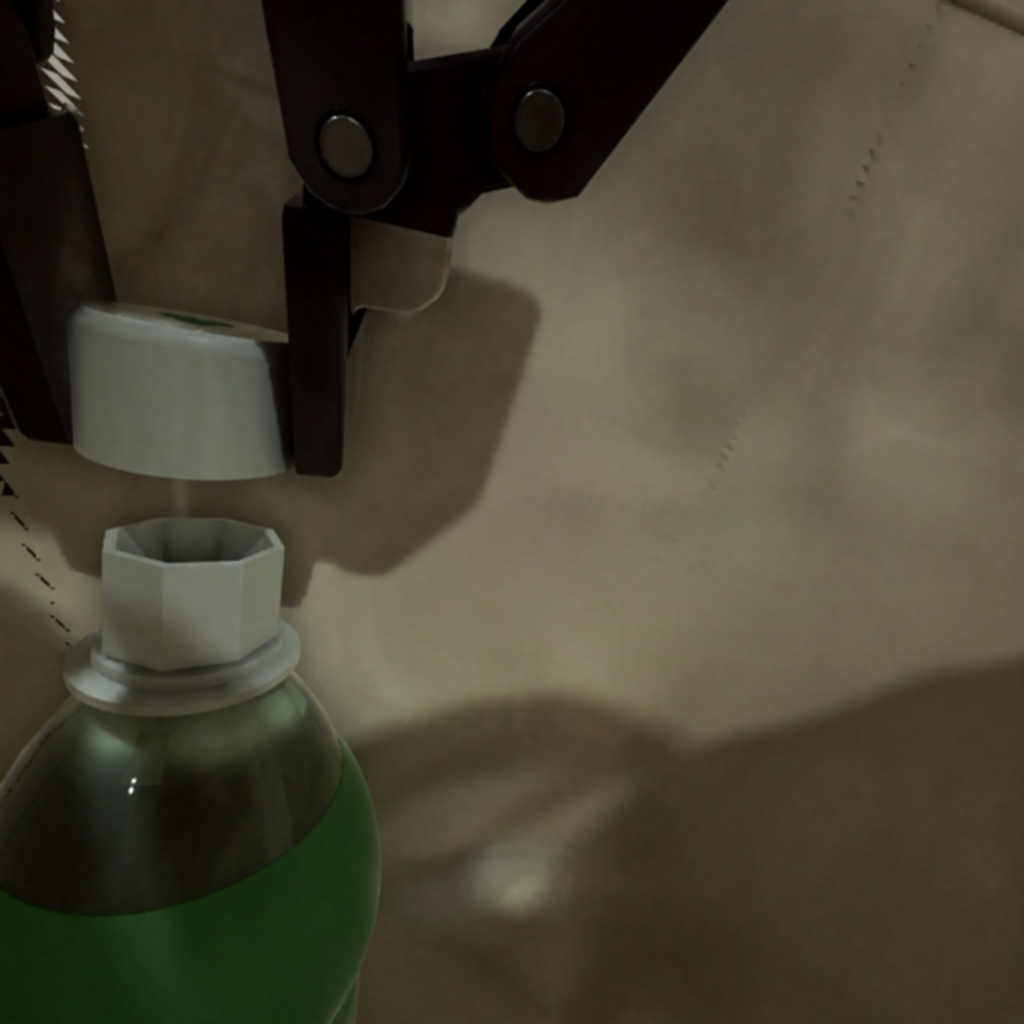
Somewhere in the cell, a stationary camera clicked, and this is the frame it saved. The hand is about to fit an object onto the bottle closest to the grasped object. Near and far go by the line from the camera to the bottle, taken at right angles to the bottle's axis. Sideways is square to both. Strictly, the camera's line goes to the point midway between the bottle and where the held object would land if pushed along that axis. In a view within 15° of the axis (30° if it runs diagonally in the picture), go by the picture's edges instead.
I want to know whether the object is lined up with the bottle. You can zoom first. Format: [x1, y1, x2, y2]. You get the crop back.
[0, 250, 420, 670]
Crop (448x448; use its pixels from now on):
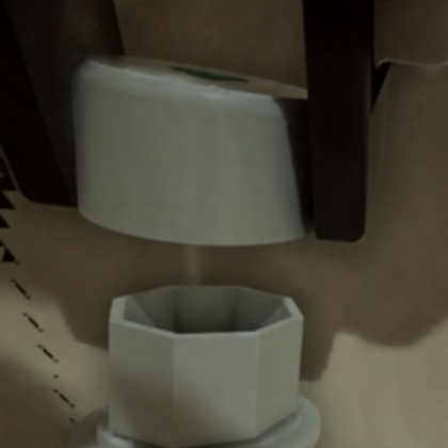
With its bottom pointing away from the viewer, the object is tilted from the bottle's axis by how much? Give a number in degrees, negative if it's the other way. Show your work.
If it were straight, the object would be seen about 80° from end-on
It's seen about 74° from end-on
Its rear end leans 80 - 74 = 6° toward the viewer, so its bottom points away from the viewer
So: +6
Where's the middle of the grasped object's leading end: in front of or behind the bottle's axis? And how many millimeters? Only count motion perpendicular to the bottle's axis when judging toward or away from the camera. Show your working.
Bottom at (211, 211), bottle at (212, 307)
Gap along the axis ≈ 12.9 mm
Pushed straight on, it lands at (207, 295)
Its miss has a component of 12.0 px away from the viewer
Scale that way ≈ 2.11 px/mm
Offset = 12.0 / 2.11 = 5.7 mm
So: Behind, 5.7 mm
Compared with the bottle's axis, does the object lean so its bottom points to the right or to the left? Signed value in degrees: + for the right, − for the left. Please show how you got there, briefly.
Bottom at (211, 211)
10 mm back along its center line: (212, 143)
If it were straight, that would be at (214, 142)
The difference has a component of 1.7 px to the left
At about 8.26 px/mm, that's 1.7 / 8.26 = 0.2 mm
Its rear end leans asin(0.2 / 10) = 1° that way, so its bottom points to the right
So: +1
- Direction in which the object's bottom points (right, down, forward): [-0.21, 0.93, 0.32]
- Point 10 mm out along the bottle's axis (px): (215, 240)
